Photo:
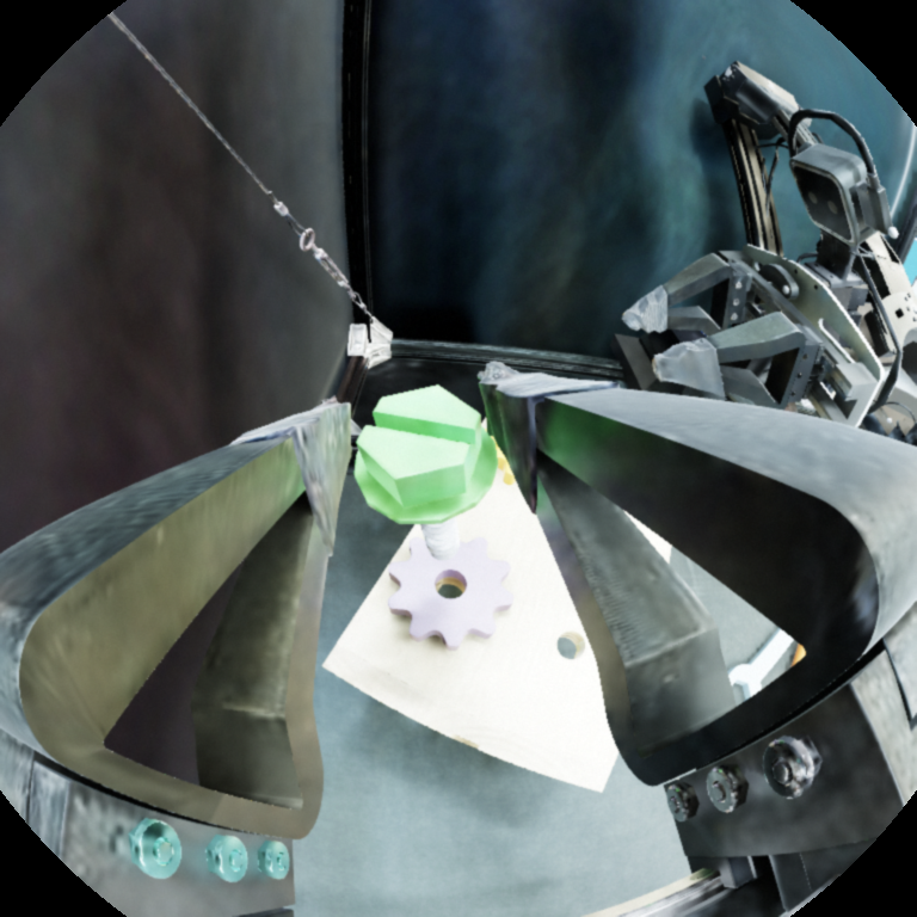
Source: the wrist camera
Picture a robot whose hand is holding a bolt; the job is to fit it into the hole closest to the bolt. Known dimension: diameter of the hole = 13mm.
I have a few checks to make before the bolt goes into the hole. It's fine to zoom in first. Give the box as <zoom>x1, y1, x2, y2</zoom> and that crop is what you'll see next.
<zoom>330, 420, 550, 640</zoom>
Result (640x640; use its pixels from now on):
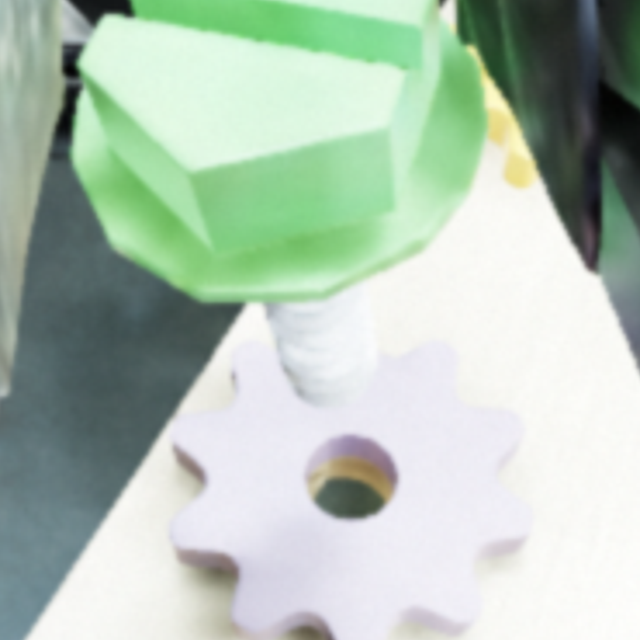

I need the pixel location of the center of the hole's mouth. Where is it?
[351, 476]

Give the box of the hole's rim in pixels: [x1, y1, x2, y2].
[304, 434, 397, 519]

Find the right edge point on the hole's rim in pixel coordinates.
[397, 480]

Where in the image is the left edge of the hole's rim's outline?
[304, 471]

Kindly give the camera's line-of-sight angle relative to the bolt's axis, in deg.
25°

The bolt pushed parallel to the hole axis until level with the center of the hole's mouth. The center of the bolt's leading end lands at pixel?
[322, 477]

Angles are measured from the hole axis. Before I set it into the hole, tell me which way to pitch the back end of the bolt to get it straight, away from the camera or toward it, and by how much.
Away from the camera by 4°

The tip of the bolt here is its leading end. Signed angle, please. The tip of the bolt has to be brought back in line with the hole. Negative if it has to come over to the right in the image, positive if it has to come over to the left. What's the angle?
7°

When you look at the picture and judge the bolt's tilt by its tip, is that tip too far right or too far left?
The tip is too far right.

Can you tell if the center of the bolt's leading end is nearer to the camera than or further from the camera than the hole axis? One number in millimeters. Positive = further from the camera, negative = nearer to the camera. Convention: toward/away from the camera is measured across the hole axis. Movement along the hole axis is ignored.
-0.6

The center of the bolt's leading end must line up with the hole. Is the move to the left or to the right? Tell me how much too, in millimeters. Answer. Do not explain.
right, 4.0 mm
